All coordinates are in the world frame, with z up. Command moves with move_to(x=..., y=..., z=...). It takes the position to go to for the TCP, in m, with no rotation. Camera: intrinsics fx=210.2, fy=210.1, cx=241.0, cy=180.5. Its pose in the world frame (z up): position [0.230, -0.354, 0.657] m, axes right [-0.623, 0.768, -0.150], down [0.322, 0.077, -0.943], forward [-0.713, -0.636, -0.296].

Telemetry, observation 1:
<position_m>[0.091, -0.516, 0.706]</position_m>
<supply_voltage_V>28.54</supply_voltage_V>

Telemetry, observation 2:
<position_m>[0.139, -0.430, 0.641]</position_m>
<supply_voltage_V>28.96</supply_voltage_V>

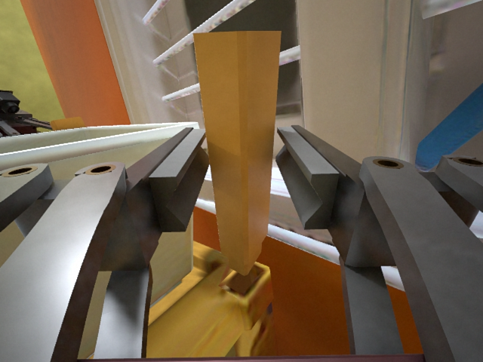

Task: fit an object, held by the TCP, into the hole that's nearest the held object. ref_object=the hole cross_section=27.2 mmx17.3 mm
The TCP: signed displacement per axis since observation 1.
[0.048, 0.086, -0.065]

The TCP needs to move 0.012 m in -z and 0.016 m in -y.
move_to(x=0.139, y=-0.446, z=0.629)

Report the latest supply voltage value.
28.96 V

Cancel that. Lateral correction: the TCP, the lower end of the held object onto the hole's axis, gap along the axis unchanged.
move_to(x=0.145, y=-0.429, z=0.641)
